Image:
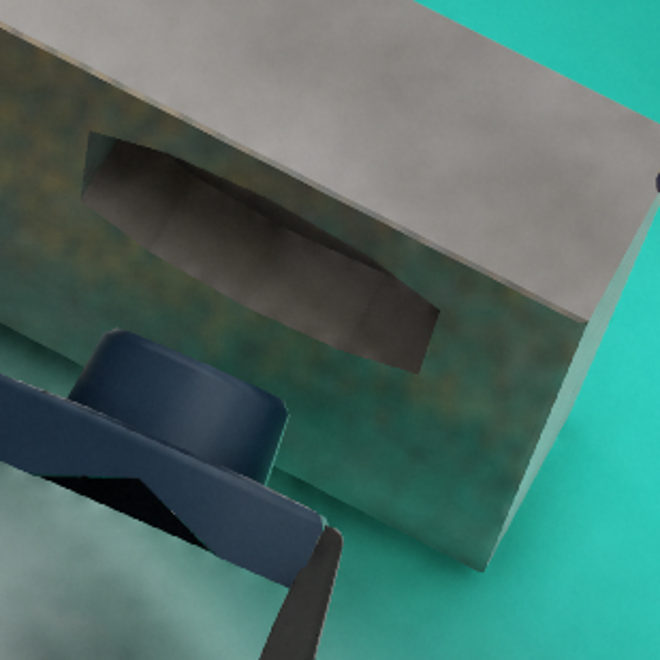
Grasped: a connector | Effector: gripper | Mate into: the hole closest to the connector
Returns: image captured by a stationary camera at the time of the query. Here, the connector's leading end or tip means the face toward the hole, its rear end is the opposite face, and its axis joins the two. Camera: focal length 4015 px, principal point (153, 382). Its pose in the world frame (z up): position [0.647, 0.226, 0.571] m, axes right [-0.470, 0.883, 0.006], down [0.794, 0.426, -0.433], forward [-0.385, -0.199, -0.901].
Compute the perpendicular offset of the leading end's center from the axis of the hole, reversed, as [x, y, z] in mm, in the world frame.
[0.0, -0.8, 2.4]
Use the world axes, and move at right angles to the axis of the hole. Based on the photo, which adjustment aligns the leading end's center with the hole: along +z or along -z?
+z
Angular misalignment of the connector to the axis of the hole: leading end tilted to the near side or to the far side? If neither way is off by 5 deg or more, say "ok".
Near side
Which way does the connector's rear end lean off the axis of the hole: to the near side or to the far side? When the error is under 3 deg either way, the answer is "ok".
Far side
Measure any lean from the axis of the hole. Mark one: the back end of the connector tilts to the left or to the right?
right
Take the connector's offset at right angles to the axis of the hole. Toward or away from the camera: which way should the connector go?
Toward the camera
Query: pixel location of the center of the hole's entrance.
(255, 253)
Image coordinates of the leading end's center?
(201, 364)
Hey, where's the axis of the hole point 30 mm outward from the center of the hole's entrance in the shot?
(155, 424)
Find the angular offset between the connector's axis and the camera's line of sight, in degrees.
88 deg
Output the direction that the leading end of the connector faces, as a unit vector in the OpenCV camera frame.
[0.40, -0.91, 0.02]
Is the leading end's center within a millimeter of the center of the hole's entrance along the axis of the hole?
No
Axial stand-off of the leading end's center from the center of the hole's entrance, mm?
17.9 mm
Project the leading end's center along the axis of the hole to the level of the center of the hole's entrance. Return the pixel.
(260, 264)
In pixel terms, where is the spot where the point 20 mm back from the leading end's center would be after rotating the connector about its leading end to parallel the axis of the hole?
(133, 479)
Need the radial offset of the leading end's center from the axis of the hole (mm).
2.5 mm
